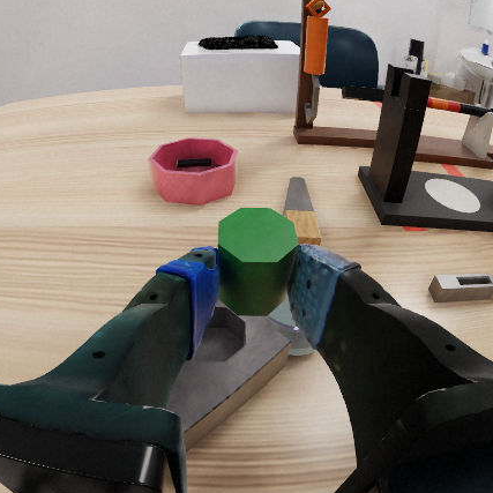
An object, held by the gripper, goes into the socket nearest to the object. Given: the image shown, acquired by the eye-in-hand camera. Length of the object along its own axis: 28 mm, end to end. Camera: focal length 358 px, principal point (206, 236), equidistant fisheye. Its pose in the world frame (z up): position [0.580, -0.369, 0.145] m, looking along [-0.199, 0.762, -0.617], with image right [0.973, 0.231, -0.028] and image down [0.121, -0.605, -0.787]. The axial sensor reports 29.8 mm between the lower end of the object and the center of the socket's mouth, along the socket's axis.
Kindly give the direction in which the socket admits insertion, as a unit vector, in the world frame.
[0.00, 0.00, -1.00]

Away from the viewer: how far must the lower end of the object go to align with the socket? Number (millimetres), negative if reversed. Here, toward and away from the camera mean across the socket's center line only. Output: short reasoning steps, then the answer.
Lower end at (251, 288), socket at (211, 332)
Gap along the axis ≈ 29.8 mm
Pushed straight in, it lands at (247, 336)
Its miss has a component of 3.3 px toward the viewer
Scale that way ≈ 1.89 px/mm
Offset = 3.3 / 1.89 = 1.7 mm
So: 1.7

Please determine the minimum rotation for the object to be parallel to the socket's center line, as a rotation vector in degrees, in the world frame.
[-6, -2, 0]

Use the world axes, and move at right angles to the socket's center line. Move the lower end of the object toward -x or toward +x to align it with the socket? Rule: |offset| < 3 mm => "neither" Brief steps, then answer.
Move to the right ≈ -15.1 mm, along [0.99, 0.17, 0.00]
Move away from the viewer ≈ 1.8 mm, along [-0.17, 0.99, 0.00]
x: -15.1 × 0.99 + 1.8 × -0.17 = -15.3 mm
So: -x

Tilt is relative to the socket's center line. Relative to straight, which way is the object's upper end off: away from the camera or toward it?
Its upper end is off toward the camera.

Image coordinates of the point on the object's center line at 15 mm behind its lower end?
(254, 260)

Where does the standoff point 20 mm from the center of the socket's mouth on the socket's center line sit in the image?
(210, 301)

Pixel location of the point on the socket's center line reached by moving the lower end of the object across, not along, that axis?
(210, 284)
